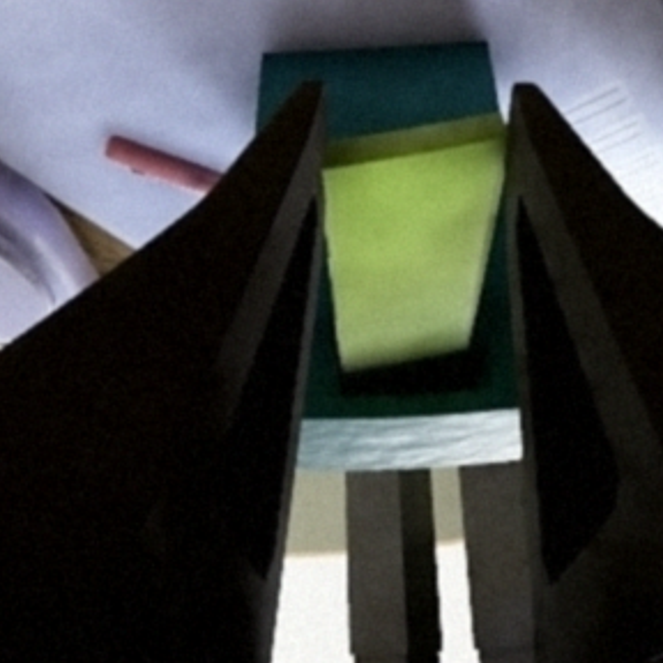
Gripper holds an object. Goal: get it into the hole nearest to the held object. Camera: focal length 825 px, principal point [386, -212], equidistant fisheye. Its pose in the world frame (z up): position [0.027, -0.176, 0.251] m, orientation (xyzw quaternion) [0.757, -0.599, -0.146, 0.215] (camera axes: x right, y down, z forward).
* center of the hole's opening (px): [412, 371]
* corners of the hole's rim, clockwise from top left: [333, 351], [487, 343], [493, 388], [333, 397]
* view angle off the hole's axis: 19 degrees
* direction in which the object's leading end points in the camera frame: [0.00, 0.87, 0.49]
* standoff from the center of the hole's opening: 0.8 mm
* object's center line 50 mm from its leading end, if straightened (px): [405, 240]
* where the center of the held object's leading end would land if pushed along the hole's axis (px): [403, 352]

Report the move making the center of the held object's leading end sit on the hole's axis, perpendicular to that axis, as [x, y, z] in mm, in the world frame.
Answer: [0.4, -1.5, 4.5]

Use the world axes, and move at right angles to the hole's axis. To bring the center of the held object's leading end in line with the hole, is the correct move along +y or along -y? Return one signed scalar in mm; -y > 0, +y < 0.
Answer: 1.5

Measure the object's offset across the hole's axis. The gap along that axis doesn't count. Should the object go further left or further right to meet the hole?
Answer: right

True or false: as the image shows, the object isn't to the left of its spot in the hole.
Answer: False

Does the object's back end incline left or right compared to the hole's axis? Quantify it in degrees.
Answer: right, 1 degree

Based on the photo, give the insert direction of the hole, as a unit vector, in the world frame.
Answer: [-0.97, -0.25, 0.00]

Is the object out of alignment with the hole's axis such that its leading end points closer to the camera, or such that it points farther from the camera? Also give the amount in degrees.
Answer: closer, 1 degree

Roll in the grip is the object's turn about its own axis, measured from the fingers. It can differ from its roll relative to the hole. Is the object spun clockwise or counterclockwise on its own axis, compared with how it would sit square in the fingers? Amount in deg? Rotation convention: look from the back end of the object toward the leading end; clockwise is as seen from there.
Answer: counterclockwise, 14 degrees

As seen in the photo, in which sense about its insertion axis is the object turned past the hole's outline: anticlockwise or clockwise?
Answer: anticlockwise

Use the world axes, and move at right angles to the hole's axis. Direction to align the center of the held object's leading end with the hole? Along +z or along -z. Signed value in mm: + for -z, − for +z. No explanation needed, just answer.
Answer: -4.5

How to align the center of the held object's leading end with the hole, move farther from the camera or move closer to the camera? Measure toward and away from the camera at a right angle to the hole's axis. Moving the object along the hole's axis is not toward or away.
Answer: closer
